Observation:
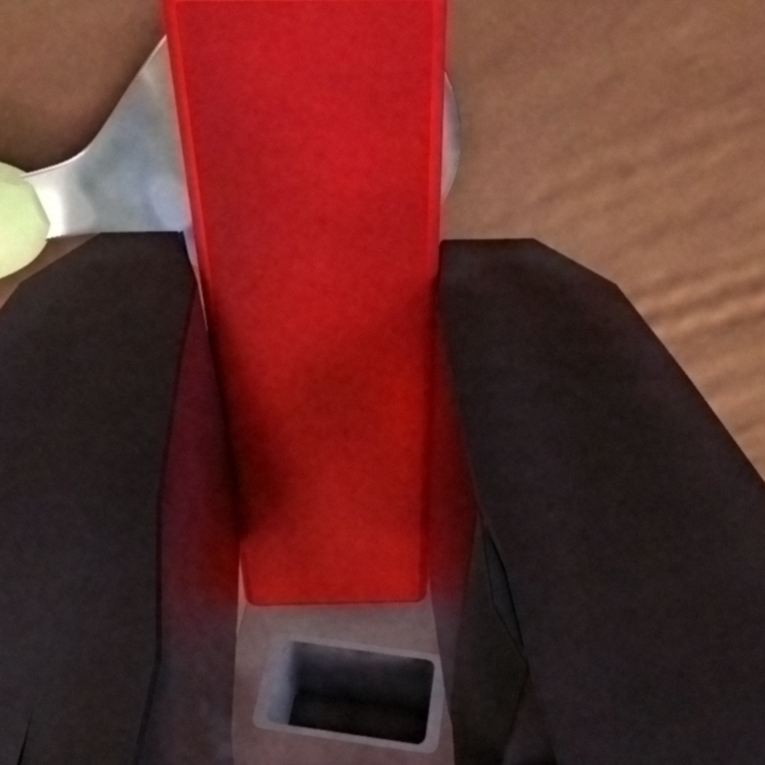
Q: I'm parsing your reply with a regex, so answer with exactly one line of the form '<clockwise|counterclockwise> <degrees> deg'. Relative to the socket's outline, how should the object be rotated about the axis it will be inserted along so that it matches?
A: clockwise 11 deg
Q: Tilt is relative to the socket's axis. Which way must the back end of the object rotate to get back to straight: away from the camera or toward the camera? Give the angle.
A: Toward the camera, 17°
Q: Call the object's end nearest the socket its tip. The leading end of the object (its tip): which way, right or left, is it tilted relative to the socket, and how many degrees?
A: Left, 2°
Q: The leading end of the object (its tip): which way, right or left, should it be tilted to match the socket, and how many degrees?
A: Right, 2°
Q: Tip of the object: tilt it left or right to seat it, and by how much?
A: Right by 2°
